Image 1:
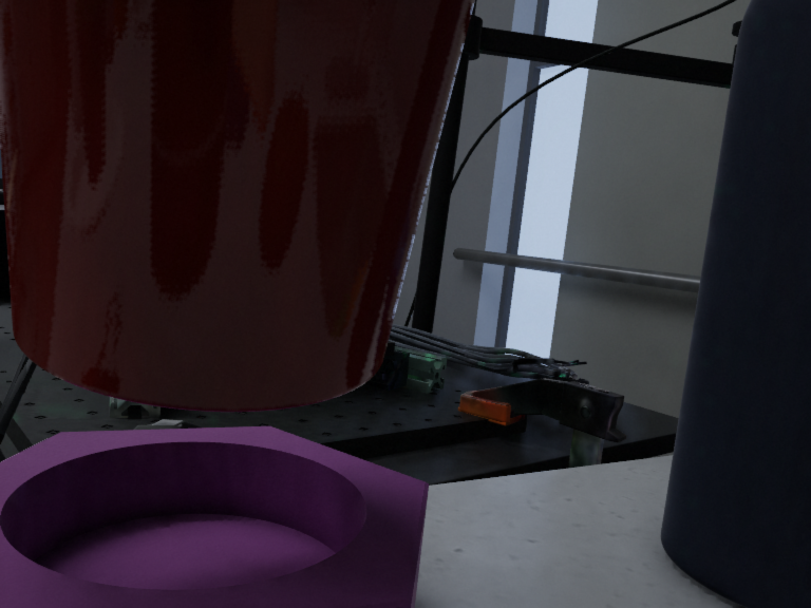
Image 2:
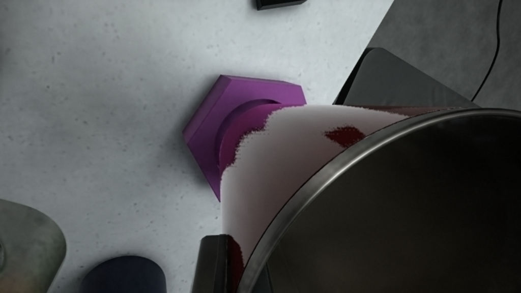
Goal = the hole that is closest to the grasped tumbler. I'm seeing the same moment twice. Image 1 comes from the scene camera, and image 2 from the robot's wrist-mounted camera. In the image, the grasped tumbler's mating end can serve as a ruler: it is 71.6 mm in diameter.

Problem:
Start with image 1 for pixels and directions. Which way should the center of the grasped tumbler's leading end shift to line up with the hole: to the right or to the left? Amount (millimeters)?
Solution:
left, 0.5 mm
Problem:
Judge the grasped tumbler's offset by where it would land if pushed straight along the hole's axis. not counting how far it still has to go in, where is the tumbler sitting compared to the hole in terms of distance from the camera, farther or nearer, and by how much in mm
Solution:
nearer, 8.2 mm
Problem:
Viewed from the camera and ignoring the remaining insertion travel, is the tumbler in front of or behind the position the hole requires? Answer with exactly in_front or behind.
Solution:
in_front
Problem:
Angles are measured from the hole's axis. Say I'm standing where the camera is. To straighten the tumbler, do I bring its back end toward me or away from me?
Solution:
Away
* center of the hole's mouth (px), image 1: [197, 498]
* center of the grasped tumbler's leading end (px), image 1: [212, 334]
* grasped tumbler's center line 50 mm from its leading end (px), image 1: [238, 74]
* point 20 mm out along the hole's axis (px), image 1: [204, 408]
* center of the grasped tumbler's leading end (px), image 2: [271, 155]
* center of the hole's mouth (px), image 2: [259, 145]
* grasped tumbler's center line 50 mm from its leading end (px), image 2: [296, 180]
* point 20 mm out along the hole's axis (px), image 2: [269, 153]
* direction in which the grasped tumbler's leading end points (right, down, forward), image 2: [-0.21, -0.21, 0.95]
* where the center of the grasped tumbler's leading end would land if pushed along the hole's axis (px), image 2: [252, 139]
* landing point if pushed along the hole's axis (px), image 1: [198, 514]
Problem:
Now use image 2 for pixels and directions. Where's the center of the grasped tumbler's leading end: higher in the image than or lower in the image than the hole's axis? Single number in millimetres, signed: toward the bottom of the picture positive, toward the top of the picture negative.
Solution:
-5.8
